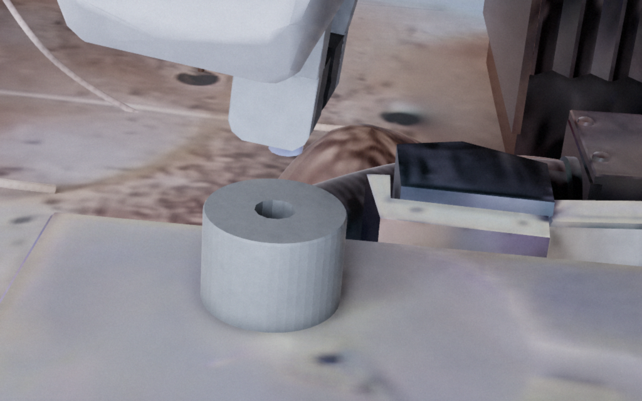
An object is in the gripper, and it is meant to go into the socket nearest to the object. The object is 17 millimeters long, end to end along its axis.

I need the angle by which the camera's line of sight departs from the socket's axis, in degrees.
62.9
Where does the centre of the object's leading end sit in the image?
(285, 148)
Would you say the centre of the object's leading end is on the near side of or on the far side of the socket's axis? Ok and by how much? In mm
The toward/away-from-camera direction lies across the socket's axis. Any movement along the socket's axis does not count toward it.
0.7 mm to the far side
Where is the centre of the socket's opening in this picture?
(275, 209)
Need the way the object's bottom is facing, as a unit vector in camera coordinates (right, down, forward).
[-0.10, 0.88, 0.46]
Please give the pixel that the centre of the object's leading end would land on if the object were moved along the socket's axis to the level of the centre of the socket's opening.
(282, 208)
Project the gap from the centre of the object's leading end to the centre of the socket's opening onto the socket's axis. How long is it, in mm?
15.4 mm
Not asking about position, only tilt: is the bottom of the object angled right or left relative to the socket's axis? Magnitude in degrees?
1.9° left
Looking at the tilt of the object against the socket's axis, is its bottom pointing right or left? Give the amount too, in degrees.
1.9° left
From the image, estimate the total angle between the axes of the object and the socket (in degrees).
2.2
